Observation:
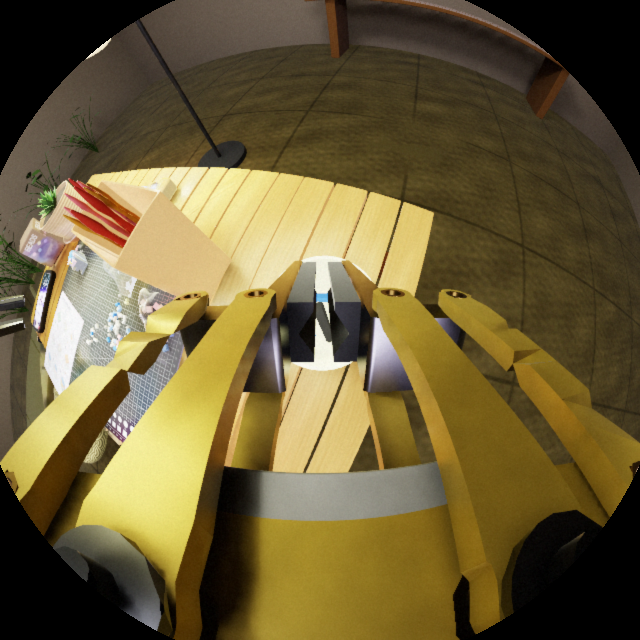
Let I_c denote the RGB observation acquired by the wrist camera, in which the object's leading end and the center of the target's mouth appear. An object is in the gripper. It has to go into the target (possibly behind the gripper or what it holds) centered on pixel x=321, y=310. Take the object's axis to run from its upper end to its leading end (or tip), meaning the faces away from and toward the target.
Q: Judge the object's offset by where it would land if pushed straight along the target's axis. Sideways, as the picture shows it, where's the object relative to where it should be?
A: Too far right

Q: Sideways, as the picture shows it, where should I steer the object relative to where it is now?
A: Further left

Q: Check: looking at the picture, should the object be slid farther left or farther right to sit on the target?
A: Farther left

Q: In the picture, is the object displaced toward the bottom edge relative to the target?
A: Yes

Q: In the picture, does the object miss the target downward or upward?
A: It misses downward in the picture.
